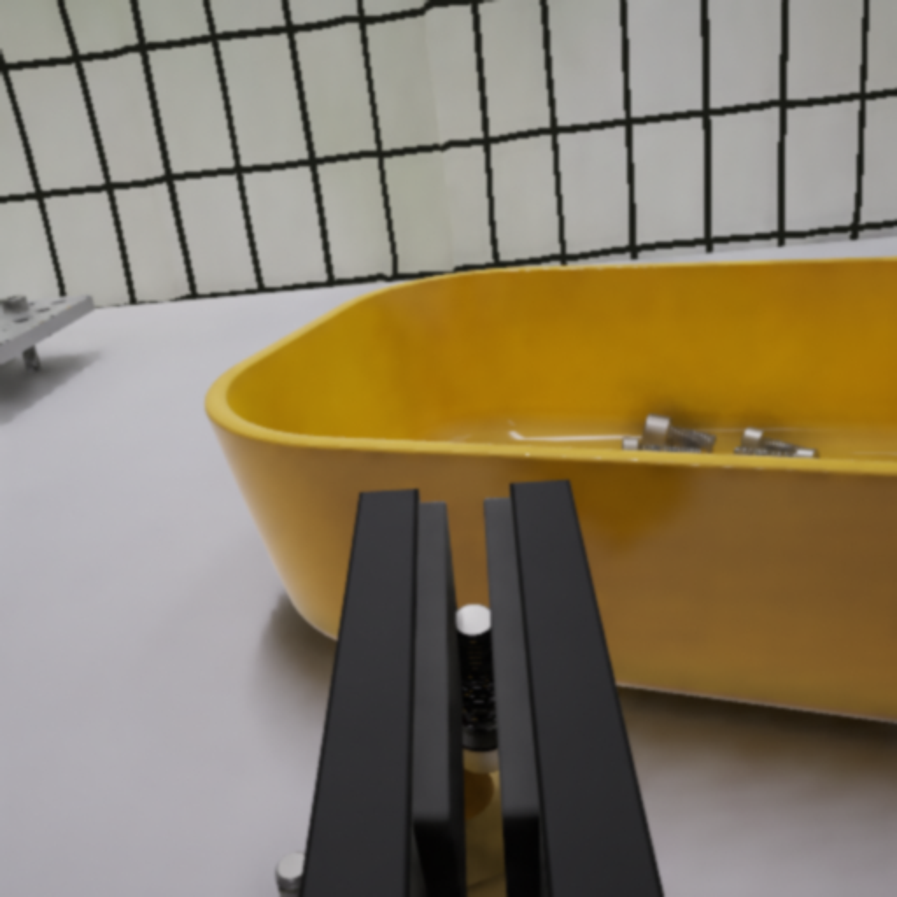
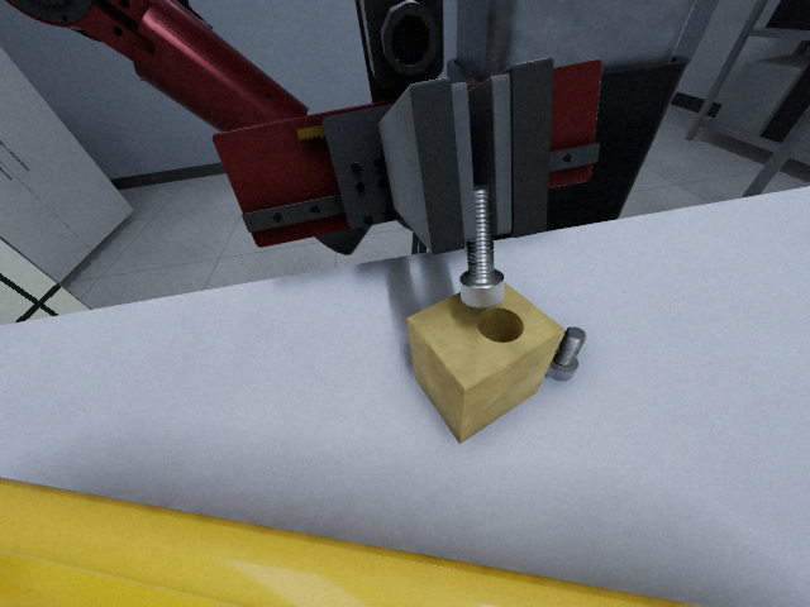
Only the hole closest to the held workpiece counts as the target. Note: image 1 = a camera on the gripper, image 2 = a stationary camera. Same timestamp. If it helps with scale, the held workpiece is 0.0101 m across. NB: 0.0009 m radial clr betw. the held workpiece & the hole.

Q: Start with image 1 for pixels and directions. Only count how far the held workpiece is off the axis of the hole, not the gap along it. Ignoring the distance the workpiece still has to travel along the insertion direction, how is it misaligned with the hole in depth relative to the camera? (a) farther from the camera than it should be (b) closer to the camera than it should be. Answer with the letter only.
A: b
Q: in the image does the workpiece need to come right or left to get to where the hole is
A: left
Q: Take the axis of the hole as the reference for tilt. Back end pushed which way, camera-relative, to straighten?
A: Away from the camera.
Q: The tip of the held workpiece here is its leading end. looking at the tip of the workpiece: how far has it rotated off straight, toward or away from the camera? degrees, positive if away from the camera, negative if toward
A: +15°
